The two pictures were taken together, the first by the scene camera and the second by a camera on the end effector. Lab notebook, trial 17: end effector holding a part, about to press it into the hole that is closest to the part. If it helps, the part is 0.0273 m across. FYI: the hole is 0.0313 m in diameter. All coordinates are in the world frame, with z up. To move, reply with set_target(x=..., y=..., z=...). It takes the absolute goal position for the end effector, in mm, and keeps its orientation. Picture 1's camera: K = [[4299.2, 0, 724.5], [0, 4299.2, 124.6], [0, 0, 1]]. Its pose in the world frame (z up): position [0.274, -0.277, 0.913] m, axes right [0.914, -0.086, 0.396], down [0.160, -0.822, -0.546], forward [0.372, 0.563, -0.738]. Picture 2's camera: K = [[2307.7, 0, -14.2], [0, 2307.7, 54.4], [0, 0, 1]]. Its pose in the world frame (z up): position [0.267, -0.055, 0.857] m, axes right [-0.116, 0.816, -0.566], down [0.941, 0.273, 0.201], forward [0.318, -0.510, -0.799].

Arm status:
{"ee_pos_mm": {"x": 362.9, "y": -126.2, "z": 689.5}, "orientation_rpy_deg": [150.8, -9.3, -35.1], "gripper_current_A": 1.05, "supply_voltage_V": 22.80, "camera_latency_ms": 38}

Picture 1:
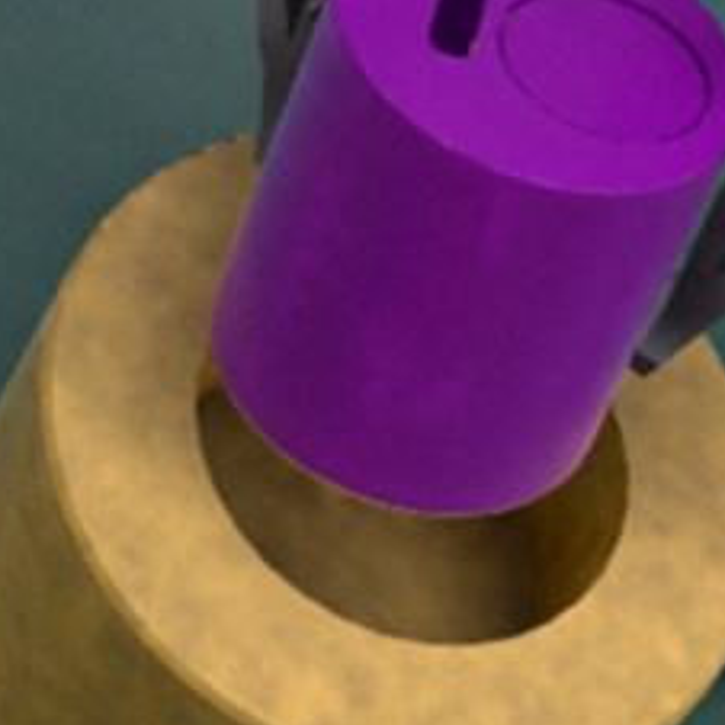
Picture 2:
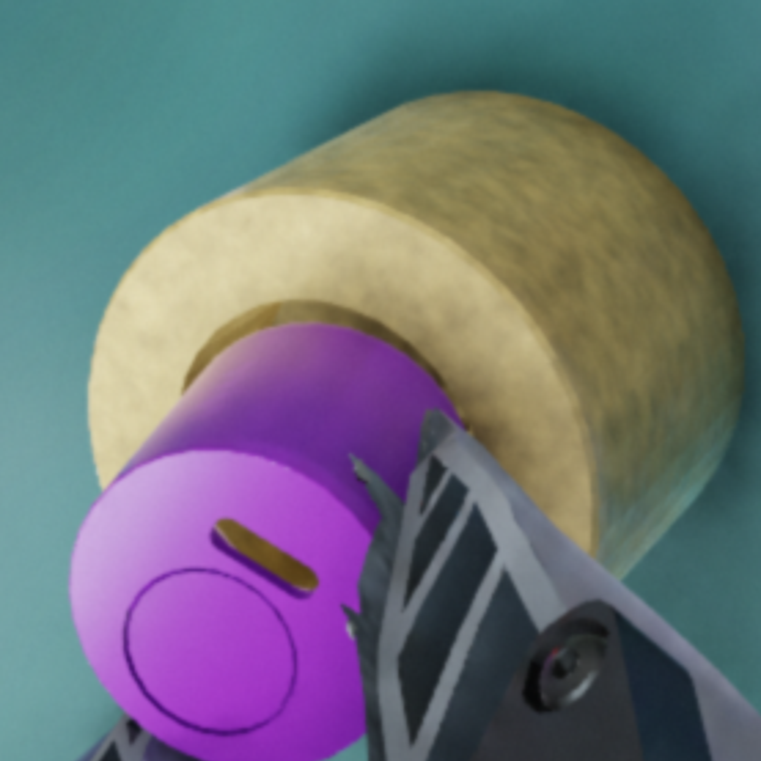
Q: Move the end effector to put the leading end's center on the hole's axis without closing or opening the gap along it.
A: set_target(x=365.7, y=-128.5, z=689.5)
